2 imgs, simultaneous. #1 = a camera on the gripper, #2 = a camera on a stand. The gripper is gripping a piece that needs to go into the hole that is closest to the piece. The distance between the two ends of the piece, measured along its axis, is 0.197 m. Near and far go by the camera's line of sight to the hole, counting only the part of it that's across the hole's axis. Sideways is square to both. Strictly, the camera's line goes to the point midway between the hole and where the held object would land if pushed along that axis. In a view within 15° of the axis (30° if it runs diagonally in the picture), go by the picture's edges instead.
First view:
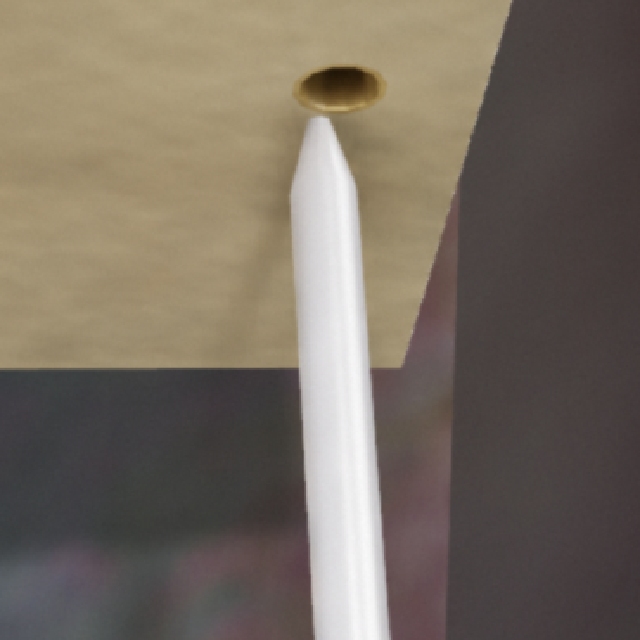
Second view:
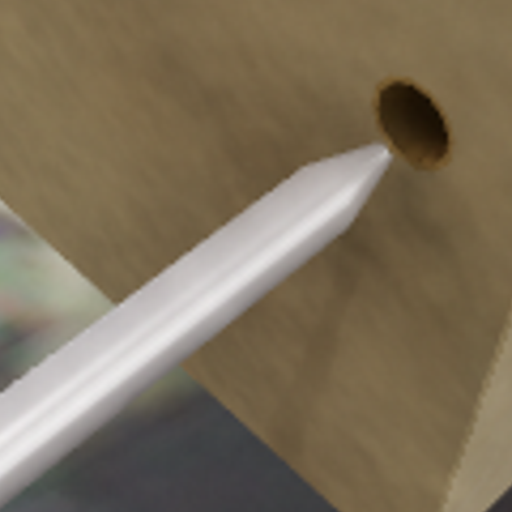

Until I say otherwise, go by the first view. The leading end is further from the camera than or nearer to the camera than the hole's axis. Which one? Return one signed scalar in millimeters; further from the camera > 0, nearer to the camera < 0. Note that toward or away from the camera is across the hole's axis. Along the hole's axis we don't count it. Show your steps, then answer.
The first view: leading end at [318, 121], hole at [339, 89]
The second view: leading end at [381, 153], hole at [412, 124]
Let g be the gap along the axis, d the offset away from the first view's camera, and s the offset to the right in the first view
s ≈ -1.8 mm
In the first view it looks 2.4 mm out along the axis: 0.85 g + 0.53 d = 2.4
In the second view it looks 0.5 mm across the axis (down is positive): 0.61 d + 0.8 s = 0.5
Solving: g = 0.8 mm, d = 3.2 mm
=> +3.2

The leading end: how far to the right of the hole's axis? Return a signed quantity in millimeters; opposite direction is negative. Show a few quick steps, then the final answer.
Leading end at [318, 121], hole at [339, 89]
Gap along the axis ≈ 0.9 mm
Pushed straight in, it lands at [318, 112]
Its miss has a component of 22.9 px to the left
Scale that way ≈ 12.81 px/mm
Offset = 22.9 / 12.81 = 1.8 mm
=> -1.8

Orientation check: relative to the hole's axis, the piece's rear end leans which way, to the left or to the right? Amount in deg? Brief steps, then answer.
Leading end at [318, 121]
30 mm back along its center line: [341, 497]
If it were straight, that would be at [338, 488]
The difference has a component of 2.7 px to the right
At about 14.16 px/mm, that's 2.7 / 14.16 = 0.2 mm
Its rear end leans asin(0.2 / 30) = 0° that way
=> 0°

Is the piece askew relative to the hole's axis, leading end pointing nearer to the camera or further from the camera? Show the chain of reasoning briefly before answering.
If it were straight, the piece would be seen about 59° from end-on
It's seen about 63° from end-on
Its rear end leans 63 - 59 = 4° further from the camera, so its leading end points nearer to the camera
=> Nearer
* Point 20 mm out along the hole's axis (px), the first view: [354, 325]
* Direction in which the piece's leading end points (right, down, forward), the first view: [-0.06, -0.85, 0.53]
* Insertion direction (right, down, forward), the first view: [-0.05, -0.81, 0.58]
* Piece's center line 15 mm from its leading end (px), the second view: [226, 273]
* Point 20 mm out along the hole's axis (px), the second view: [192, 273]
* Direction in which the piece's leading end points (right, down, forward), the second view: [0.66, -0.52, 0.55]
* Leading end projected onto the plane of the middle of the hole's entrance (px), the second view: [390, 148]

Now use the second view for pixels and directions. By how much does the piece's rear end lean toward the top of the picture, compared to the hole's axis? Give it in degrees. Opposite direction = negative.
-3

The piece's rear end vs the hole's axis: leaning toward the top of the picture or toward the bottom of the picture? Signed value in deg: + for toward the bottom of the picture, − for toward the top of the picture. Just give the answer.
+3
